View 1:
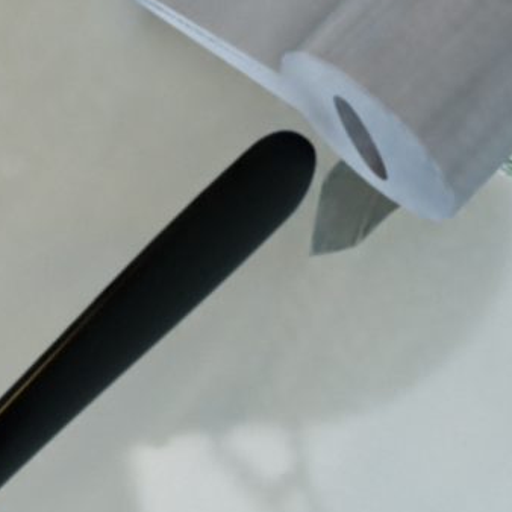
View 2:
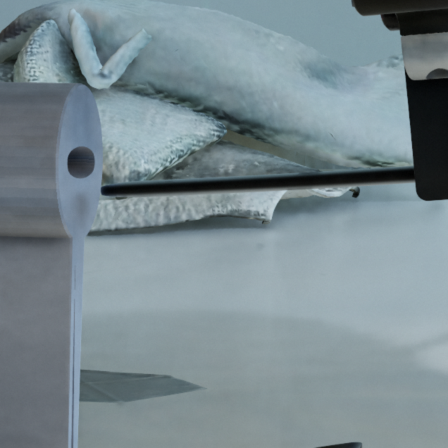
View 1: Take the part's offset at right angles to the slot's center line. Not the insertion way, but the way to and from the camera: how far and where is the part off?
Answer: 4 mm too far from the camera
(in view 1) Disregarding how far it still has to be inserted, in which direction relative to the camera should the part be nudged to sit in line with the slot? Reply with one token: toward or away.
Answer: toward
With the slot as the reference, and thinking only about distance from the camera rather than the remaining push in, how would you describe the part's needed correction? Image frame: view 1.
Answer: Closer to the camera
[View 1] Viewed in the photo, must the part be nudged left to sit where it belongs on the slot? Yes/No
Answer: No
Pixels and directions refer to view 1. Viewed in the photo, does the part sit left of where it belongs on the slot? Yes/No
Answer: Yes
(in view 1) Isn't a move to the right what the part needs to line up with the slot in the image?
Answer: Yes
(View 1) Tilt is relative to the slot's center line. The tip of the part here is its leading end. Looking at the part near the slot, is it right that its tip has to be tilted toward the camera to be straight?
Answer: Yes
